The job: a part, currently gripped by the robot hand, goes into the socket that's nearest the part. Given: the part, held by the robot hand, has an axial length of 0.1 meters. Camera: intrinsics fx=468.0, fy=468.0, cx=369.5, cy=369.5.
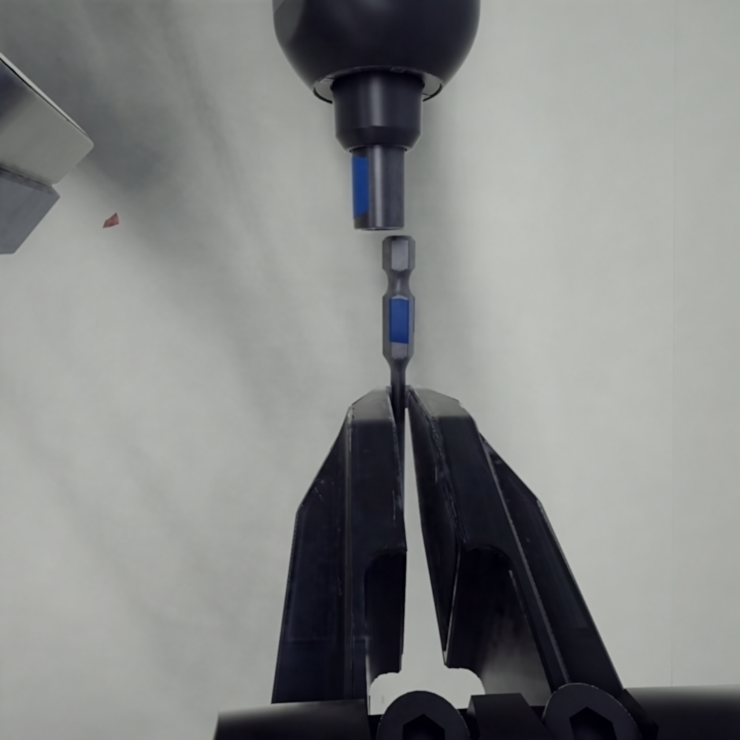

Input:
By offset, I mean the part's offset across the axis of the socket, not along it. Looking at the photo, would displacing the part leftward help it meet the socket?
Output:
Yes
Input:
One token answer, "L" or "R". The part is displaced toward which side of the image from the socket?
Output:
R
